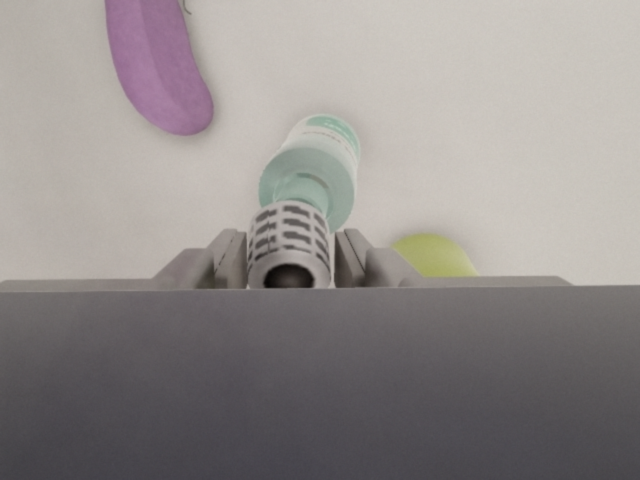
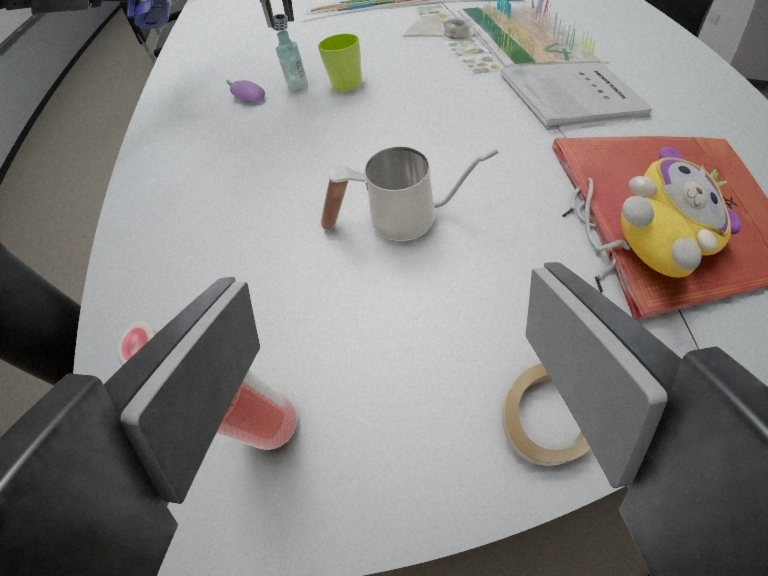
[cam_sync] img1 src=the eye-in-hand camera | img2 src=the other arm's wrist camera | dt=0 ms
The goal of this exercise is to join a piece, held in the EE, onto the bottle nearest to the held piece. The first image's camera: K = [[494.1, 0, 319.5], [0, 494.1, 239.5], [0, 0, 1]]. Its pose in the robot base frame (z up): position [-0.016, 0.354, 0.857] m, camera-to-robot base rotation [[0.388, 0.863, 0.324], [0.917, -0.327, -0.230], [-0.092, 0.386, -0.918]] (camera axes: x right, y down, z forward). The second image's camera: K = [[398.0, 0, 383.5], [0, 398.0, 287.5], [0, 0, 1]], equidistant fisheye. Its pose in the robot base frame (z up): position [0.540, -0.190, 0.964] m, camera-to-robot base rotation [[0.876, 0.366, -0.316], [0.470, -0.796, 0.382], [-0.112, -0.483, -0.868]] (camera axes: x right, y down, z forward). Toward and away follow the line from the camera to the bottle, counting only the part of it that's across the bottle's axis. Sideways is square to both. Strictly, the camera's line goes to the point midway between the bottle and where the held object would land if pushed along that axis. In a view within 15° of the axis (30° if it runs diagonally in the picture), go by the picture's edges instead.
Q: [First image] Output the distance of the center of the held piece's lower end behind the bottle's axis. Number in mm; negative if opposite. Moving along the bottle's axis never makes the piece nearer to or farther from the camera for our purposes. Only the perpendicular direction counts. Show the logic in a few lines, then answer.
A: The first image: leading end at [288, 233], bottle at [296, 220]
The second image: leading end at [280, 27], bottle at [282, 32]
Let g be the gap along the axis, d the offset away from the first image's camera, and s the offset to the right in the first image
s ≈ -0.7 mm
In the first image it looks 5.0 mm out along the axis: 0.38 g + 0.93 d + 0.01 s = 5.0
In the second image it looks 11.0 mm out along the axis: 0.93 g - 0.36 d = 11.0
Solving: g = 12.0 mm, d = 0.5 mm
=> 0.5
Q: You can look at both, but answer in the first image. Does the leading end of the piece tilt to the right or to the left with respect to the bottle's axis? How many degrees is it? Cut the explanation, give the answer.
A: Left, 14 deg
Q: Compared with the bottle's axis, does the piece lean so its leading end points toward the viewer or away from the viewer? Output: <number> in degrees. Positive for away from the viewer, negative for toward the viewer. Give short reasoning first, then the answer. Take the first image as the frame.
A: Leading end at [288, 233]
20 mm back along its center line: [289, 274]
If it were straight, that would be at [278, 258]
The difference has a component of 13.0 px away from the viewer
At about 2.93 px/mm, that's 13.0 / 2.93 = 4.4 mm
Its back end leans asin(4.4 / 20) = 13° that way, so its leading end points toward the viewer
=> -13
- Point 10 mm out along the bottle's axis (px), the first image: [292, 230]
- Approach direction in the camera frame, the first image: [0.09, -0.39, 0.92]
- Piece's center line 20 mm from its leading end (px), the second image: [280, 18]
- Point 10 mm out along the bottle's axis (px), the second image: [280, 28]
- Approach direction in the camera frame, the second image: [0.11, 0.48, 0.87]
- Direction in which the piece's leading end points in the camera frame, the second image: [-0.19, 0.35, 0.92]
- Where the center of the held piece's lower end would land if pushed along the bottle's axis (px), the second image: [281, 32]
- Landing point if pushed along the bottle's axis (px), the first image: [293, 221]
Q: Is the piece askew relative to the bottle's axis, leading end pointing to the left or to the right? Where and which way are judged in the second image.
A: Left
